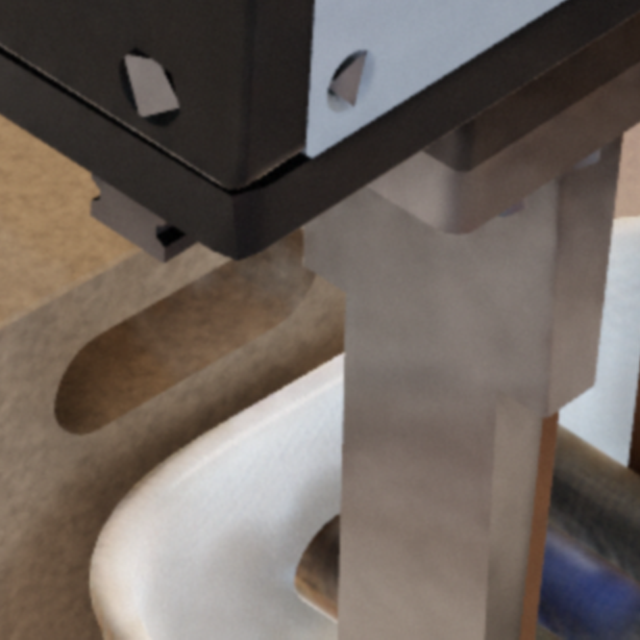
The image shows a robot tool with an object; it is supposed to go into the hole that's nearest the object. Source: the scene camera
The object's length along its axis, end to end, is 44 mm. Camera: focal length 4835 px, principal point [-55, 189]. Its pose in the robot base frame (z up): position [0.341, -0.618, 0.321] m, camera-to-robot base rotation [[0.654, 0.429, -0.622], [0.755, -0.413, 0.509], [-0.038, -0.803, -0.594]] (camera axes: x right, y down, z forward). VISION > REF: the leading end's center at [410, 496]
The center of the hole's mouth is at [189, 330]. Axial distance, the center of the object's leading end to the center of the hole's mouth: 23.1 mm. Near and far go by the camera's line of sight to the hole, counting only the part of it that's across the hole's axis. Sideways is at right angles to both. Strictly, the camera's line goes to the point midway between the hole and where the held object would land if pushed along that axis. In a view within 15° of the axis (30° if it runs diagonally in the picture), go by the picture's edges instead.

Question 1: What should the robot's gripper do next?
Swing the object's tail end 4 deg towards the camera, pivoting on its leading end. Move the object 1.6 mm up in the image and 10.3 mm towards the camera. Then guide it straight in.

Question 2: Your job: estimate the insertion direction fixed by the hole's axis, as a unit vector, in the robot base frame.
[-1.00, 0.00, 0.00]

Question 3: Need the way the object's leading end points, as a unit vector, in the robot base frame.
[-1.00, -0.04, 0.05]

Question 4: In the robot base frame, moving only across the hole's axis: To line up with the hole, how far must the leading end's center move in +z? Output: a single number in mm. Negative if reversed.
8.8

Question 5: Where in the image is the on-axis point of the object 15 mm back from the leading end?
[536, 578]

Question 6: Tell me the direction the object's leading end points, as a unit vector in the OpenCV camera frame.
[-0.69, -0.45, 0.57]

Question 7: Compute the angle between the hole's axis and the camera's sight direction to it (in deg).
55

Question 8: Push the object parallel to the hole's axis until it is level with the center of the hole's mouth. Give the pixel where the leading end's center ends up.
[233, 379]

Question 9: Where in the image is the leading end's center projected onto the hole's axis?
[368, 447]

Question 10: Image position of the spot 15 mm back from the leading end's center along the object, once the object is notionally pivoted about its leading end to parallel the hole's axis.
[532, 575]
